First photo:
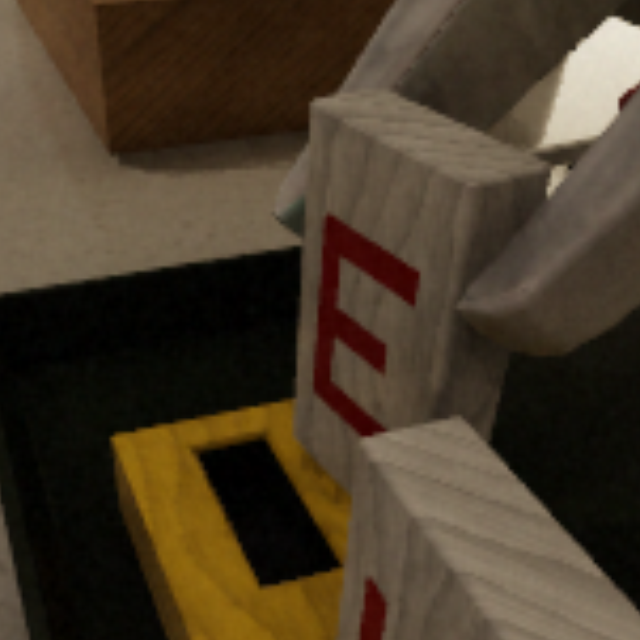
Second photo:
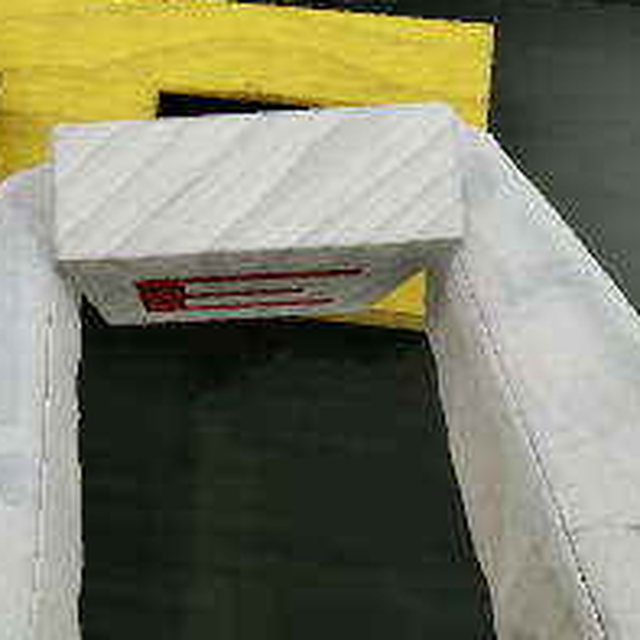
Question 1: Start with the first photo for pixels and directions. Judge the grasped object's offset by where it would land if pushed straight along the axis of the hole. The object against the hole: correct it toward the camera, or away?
toward the camera
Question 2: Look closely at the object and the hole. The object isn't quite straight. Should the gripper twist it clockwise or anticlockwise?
clockwise
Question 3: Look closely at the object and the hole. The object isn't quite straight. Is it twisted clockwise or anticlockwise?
anticlockwise
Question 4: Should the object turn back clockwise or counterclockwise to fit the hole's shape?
clockwise
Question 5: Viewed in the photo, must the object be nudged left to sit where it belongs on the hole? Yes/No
Yes
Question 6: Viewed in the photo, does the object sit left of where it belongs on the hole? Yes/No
No
